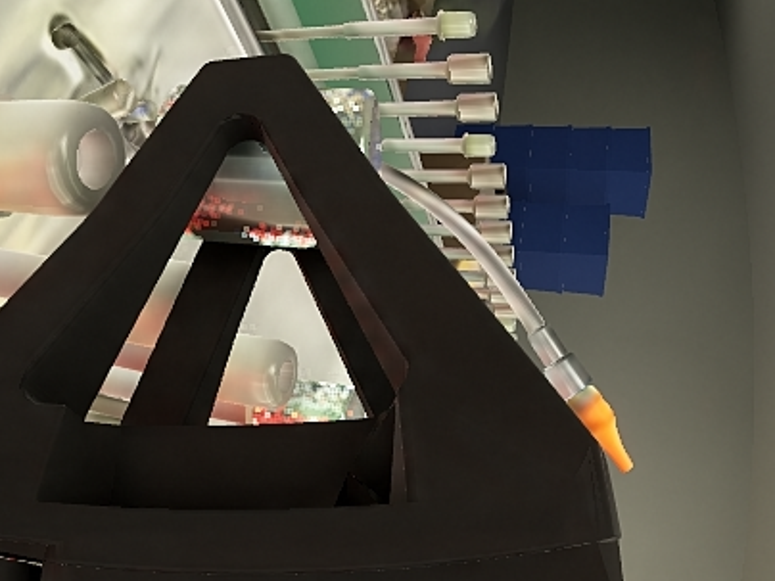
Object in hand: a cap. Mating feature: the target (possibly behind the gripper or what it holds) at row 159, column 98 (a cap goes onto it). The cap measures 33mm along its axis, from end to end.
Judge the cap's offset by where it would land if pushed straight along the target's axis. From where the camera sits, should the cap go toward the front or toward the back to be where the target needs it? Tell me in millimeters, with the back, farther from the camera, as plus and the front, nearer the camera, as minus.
-5.5 mm
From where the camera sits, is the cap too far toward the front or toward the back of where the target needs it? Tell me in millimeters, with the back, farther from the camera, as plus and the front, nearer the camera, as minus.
+5.5 mm
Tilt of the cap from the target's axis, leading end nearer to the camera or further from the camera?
nearer
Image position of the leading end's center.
[180, 161]
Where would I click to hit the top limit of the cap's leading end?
[184, 85]
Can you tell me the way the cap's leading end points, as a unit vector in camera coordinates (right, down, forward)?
[-0.98, -0.04, 0.20]
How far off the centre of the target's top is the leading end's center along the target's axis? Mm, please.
13.3 mm
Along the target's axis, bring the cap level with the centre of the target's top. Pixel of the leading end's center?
[118, 158]
